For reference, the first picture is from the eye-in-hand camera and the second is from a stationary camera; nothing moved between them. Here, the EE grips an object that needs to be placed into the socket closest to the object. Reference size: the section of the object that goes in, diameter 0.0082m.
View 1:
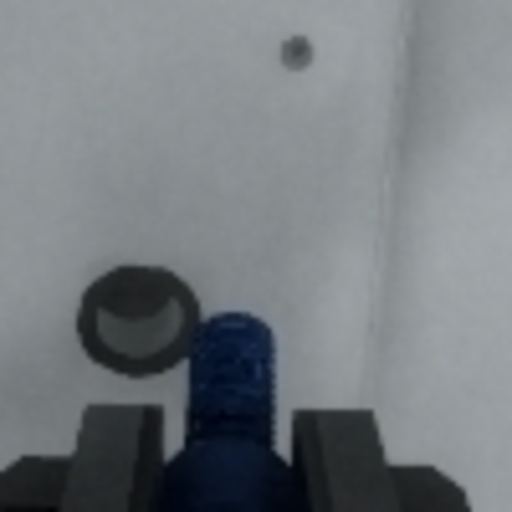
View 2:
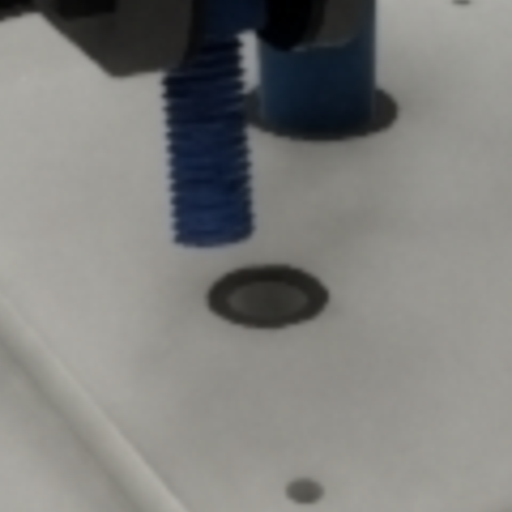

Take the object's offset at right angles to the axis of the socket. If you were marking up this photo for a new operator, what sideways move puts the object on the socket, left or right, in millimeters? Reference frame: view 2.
Right, 5 mm

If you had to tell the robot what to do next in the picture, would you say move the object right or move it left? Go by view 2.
I'd say move it right.

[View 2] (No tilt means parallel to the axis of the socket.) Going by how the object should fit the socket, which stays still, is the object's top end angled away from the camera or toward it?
The top end is angled 16.0 degrees away from the camera.

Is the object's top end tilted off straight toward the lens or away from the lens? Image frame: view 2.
Away from the lens, 16.0 degrees.

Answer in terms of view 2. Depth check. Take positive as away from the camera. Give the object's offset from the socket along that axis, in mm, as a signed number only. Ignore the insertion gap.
-7
